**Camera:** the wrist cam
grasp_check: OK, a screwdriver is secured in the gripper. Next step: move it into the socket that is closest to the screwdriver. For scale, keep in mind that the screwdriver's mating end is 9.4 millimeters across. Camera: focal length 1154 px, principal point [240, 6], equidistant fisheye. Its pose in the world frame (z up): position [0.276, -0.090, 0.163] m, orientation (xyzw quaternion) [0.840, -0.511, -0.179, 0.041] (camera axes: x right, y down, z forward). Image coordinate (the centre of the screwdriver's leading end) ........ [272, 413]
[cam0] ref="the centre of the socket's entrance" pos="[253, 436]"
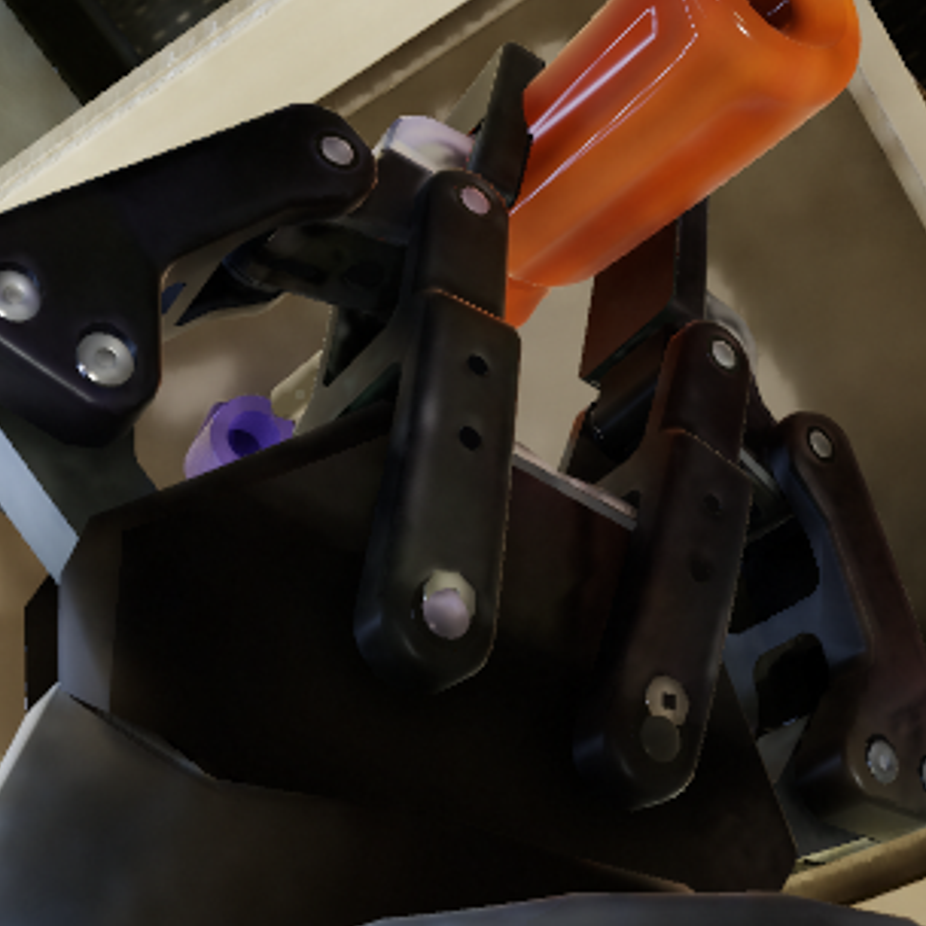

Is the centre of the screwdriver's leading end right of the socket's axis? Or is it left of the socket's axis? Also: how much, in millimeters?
1.5 mm left
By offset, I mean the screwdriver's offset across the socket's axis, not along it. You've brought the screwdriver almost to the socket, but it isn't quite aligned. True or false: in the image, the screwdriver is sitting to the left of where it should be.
True
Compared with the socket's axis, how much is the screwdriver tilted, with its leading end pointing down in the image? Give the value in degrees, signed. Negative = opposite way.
1
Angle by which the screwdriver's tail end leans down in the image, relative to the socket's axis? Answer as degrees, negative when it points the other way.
-1
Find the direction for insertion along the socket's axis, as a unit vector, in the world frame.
[-0.83, 0.00, -0.55]
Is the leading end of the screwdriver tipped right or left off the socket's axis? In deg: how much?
7 deg left
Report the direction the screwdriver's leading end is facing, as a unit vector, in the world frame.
[-0.86, 0.10, -0.50]
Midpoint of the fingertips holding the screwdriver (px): [578, 142]
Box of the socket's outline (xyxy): [227, 410, 279, 461]
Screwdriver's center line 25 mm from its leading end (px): [308, 386]
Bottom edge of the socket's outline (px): [253, 461]
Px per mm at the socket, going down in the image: 3.4
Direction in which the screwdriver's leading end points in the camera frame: [-0.31, 0.56, 0.77]
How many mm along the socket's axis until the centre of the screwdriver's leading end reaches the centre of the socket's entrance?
Can't tell exactly at this size: roughly 12 to 46 mm. A closer look would settle it.
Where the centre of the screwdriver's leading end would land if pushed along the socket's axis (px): [248, 439]
